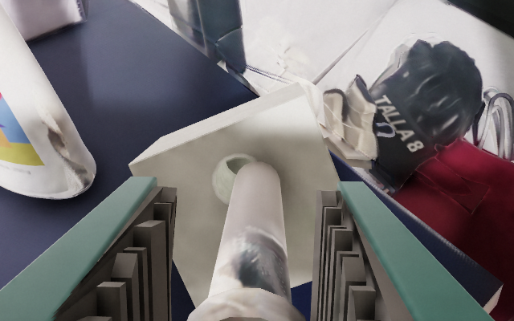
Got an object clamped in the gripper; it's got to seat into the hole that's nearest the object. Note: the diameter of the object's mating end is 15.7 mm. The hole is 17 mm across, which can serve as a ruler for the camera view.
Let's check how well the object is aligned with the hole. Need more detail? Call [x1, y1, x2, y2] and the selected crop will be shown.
[190, 120, 330, 260]
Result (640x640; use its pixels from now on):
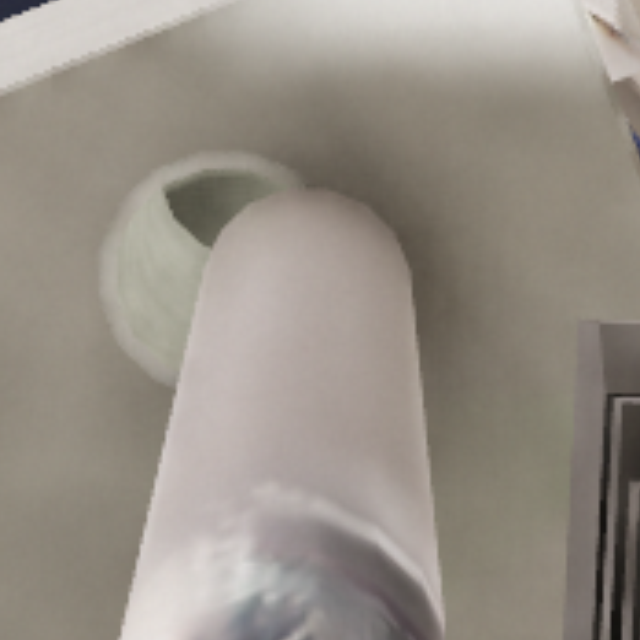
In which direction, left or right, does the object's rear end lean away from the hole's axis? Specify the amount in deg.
Right, 1 degree
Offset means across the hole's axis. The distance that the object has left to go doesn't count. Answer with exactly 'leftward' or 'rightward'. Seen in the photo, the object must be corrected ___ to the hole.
leftward
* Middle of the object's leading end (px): (306, 288)
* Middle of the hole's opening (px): (226, 277)
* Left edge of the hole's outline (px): (115, 259)
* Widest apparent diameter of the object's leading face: 209 px
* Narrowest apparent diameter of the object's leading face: 197 px
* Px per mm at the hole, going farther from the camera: 12.5
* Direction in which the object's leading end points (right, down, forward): [0.02, -0.23, 0.97]
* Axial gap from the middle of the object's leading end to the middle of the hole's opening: 1.4 mm
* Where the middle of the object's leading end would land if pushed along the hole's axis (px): (307, 283)
